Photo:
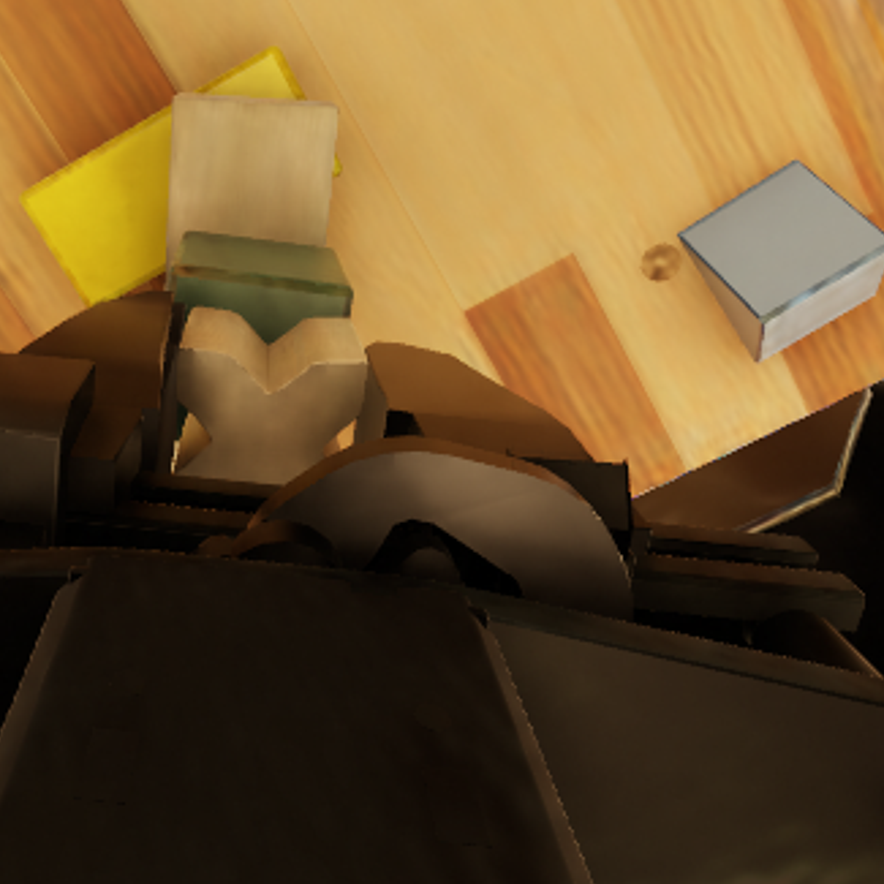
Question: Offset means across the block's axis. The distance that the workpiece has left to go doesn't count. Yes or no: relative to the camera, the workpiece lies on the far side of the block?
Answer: Yes
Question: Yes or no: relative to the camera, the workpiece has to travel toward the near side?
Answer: Yes
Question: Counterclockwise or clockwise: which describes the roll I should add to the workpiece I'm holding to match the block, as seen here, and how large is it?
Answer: Clockwise, 2°.
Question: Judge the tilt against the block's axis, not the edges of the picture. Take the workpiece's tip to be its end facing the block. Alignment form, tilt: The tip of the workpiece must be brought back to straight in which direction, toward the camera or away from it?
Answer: The tip must be brought back 4° toward the camera.
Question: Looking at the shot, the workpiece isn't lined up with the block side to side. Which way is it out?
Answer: Right
